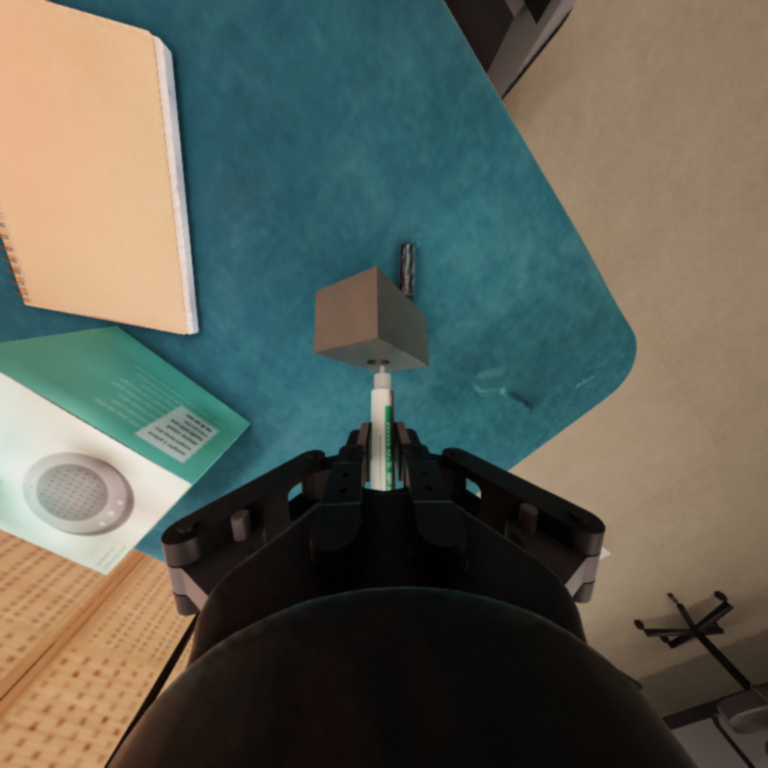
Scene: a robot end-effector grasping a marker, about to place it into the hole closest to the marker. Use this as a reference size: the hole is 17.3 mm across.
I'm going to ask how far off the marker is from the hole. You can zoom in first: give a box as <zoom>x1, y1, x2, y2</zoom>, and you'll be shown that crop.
<zoom>310, 330, 440, 460</zoom>
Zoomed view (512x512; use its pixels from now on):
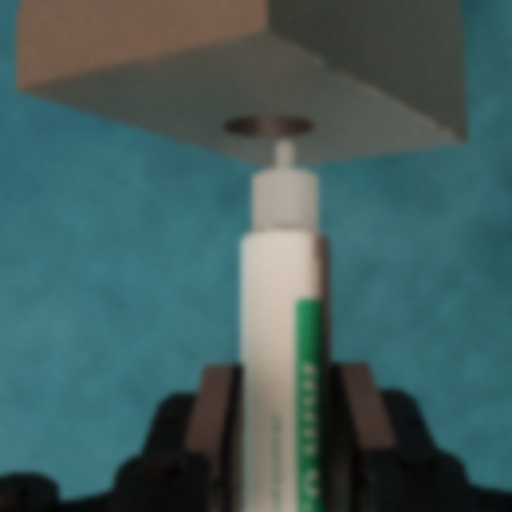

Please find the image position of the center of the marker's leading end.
(284,140)

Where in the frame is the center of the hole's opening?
(269,127)

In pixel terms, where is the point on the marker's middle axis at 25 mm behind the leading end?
(285,270)

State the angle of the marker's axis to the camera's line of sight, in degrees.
71

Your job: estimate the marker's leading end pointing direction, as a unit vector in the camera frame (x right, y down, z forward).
[-0.01, -0.97, 0.25]

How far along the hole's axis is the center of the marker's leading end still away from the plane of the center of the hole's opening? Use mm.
3 mm

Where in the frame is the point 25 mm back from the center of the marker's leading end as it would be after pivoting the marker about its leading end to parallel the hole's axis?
(286,271)

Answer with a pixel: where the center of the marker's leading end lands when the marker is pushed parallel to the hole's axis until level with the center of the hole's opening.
(284,123)

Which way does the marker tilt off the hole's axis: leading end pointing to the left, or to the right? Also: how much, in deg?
0°

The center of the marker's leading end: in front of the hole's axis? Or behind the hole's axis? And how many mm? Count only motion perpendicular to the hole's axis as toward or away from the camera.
Hard to tell from this view: somewhere between 6 mm in front and 7 mm behind. I'd look again from closer, or from another side.

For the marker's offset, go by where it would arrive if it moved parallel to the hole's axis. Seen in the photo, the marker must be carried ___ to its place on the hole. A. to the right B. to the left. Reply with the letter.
B

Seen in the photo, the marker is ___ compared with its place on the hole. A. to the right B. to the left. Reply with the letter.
A

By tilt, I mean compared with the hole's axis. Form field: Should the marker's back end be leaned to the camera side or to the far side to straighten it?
The back end should be leaned 5° to the far side.

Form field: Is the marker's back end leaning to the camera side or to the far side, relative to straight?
The back end leans 5° to the camera side.
